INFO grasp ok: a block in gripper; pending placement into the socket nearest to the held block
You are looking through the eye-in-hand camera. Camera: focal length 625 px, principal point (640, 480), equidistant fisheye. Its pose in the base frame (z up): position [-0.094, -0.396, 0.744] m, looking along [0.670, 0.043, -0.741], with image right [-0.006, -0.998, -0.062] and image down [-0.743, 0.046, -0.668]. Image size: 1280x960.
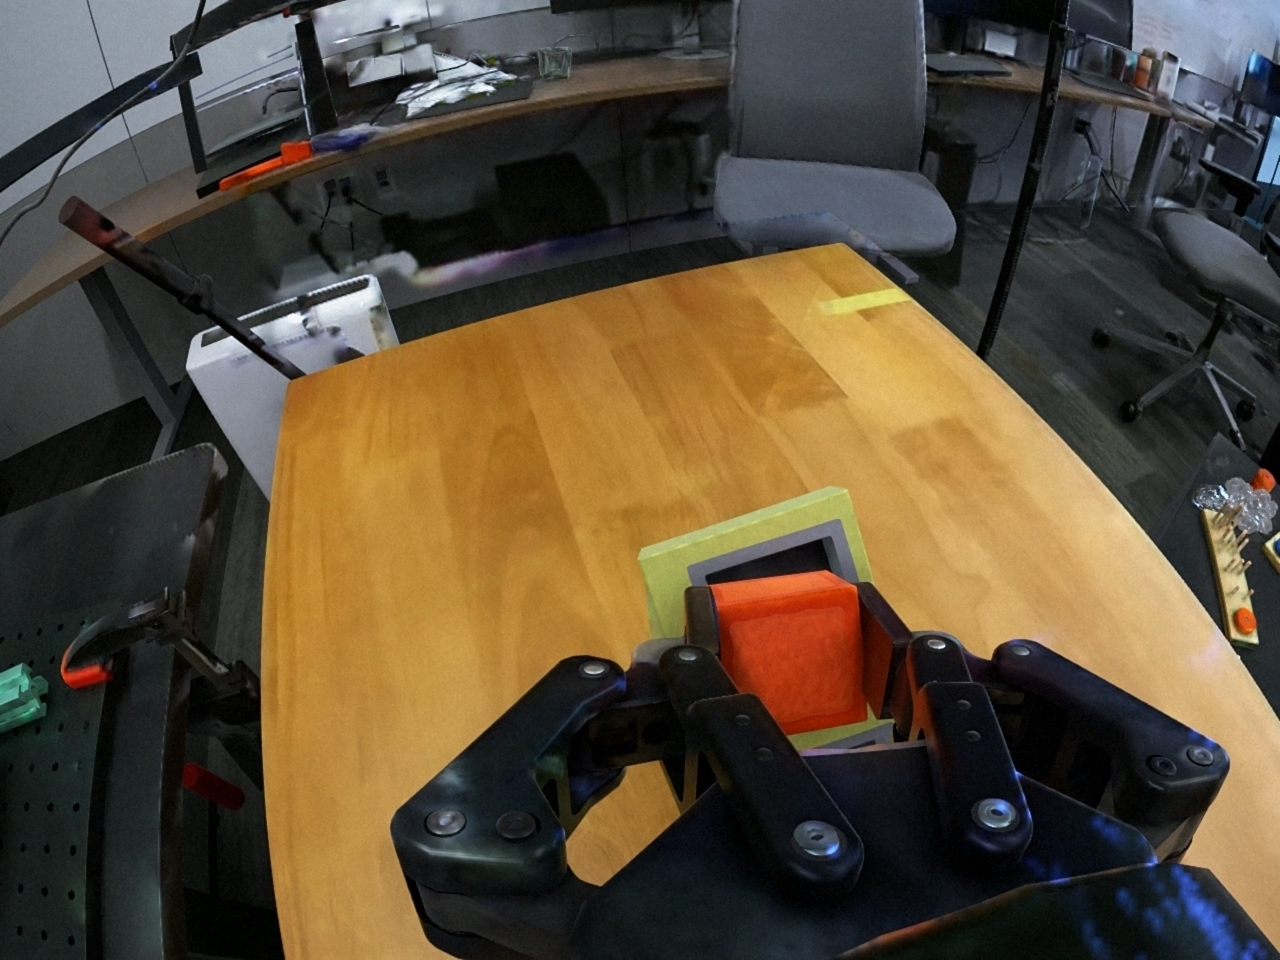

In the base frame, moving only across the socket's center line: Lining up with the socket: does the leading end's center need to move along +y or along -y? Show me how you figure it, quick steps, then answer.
Move right ≈ 6.1 mm, along [-0.05, -1.00, -0.02]
Move down in the image ≈ -3.7 mm, along [-0.72, 0.05, -0.69]
y: 6.1 × -1.0 + -3.7 × 0.05 = -6.3 mm
Answer: -y
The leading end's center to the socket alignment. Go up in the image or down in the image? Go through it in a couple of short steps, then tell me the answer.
Leading end at (772, 639), socket at (787, 617)
Gap along the axis ≈ 11.1 mm
Pushed straight in, it lands at (767, 629)
Its miss has a component of 11.7 px down in the image
Scale that way ≈ 3.12 px/mm
Offset = 11.7 / 3.12 = 3.7 mm
Answer: Up
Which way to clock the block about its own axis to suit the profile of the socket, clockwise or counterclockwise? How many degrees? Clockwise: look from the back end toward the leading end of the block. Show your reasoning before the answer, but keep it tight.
Across its leading end, its midline runs from (710, 648) to (833, 629)
Matched to the socket, that would run from (712, 659) to (831, 618)
So it's rolled about 11° clockwise
Answer: Counterclockwise, 11°
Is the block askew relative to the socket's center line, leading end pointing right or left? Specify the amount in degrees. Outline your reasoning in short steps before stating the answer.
Leading end at (772, 639)
20 mm back along its center line: (786, 658)
If it were straight, that would be at (783, 661)
The difference has a component of 2.3 px right
At about 3.76 px/mm, that's 2.3 / 3.76 = 0.6 mm
Its back end leans asin(0.6 / 20) = 2° that way, so its leading end points left
Answer: Left, 2°
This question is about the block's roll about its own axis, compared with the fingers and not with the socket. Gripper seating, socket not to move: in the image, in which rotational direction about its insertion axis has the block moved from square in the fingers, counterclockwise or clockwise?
Counterclockwise
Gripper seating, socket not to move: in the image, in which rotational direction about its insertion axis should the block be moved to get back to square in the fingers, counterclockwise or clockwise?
Clockwise
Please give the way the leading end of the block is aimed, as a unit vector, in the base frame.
[0.67, 0.02, -0.75]
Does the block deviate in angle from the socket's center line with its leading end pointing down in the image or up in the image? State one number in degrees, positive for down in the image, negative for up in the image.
2
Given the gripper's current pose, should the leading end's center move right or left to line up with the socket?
Right
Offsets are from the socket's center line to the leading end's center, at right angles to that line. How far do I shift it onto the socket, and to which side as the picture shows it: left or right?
6.1 mm to the right
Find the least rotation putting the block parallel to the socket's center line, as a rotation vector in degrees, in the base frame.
[-1, -2, -1]
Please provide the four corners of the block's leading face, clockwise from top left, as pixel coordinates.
(702, 585), (827, 567), (837, 688), (717, 708)
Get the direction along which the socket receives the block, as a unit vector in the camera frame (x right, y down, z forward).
[0.06, -0.03, 1.00]
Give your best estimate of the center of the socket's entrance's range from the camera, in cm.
19.6 cm
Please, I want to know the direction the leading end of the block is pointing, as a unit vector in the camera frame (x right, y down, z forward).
[0.03, 0.00, 1.00]
